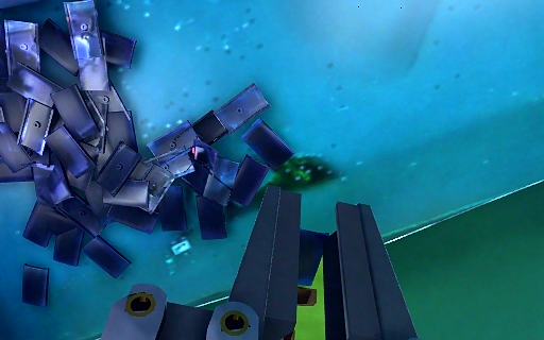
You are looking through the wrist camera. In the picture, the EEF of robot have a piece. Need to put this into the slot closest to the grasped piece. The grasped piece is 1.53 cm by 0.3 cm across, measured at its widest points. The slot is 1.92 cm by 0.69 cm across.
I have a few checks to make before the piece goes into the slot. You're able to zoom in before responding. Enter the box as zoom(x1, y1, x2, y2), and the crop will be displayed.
zoom(230, 200, 360, 330)
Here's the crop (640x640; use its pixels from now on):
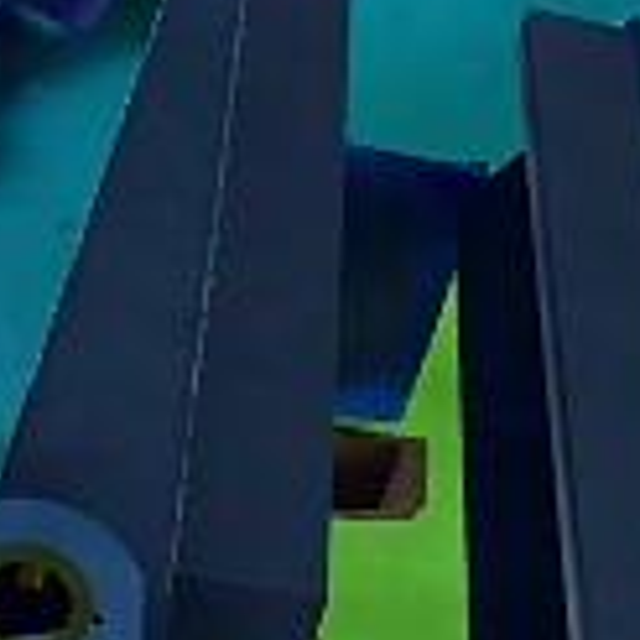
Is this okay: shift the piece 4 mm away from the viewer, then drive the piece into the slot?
No. That move goes the wrong way. Swing the piece's tail end 13 deg toward the viewer, pivoting on its leading end. Shift the piece 4 mm toward the viewer. Then guide it straight in.
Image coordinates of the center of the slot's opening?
(288, 463)
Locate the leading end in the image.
(311, 402)
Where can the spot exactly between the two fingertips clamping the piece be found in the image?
(404, 120)
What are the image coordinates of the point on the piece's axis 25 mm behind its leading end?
(382, 179)
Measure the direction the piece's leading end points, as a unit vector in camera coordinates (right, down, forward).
[-0.19, 0.84, 0.51]
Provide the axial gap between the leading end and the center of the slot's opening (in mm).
3 mm
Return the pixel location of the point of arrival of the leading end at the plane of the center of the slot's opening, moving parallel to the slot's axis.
(306, 422)
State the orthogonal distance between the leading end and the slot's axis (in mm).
4 mm
